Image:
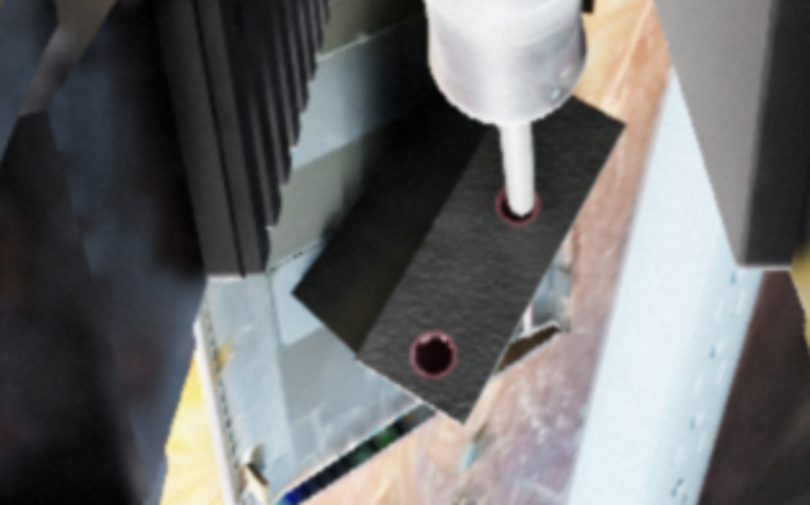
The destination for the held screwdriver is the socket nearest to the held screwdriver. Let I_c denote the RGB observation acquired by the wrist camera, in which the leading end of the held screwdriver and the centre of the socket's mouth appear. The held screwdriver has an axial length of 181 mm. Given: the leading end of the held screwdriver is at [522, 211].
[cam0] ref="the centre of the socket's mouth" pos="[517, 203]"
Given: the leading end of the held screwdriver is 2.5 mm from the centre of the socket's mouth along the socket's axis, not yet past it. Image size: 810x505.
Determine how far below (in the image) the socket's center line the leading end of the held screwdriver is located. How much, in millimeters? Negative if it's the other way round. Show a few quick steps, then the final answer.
Leading end at [522, 211], socket at [517, 203]
Gap along the axis ≈ 2.5 mm
Pushed straight in, it lands at [521, 213]
Its miss has a component of 9.7 px toward the bottom of the picture
Scale that way ≈ 4.59 px/mm
Offset = 9.7 / 4.59 = 2.1 mm
Answer: 2.1
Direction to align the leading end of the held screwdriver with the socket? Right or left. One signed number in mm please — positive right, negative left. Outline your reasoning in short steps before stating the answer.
Leading end at [522, 211], socket at [517, 203]
Gap along the axis ≈ 2.5 mm
Pushed straight in, it lands at [521, 213]
Its miss has a component of 3.6 px right
Scale that way ≈ 4.59 px/mm
Offset = 3.6 / 4.59 = 0.8 mm
Answer: -0.8
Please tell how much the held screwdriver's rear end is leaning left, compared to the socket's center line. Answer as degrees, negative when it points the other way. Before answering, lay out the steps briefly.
Leading end at [522, 211]
50 mm back along its center line: [518, 128]
If it were straight, that would be at [536, 165]
The difference has a component of 17.2 px left
At about 5.81 px/mm, that's 17.2 / 5.81 = 3.0 mm
Its rear end leans asin(3.0 / 50) = 3° that way, so its leading end points right
Answer: 3
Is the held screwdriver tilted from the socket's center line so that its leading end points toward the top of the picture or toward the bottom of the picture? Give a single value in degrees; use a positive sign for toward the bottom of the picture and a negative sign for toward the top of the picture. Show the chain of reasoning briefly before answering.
Leading end at [522, 211]
50 mm back along its center line: [518, 128]
If it were straight, that would be at [536, 165]
The difference has a component of 37.6 px toward the top of the picture
At about 5.71 px/mm, that's 37.6 / 5.71 = 6.6 mm
Its rear end leans asin(6.6 / 50) = 8° that way, so its leading end points toward the bottom of the picture
Answer: 8
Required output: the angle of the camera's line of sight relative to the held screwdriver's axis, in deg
17
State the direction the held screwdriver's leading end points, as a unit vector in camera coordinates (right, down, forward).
[0.04, 0.45, 0.89]
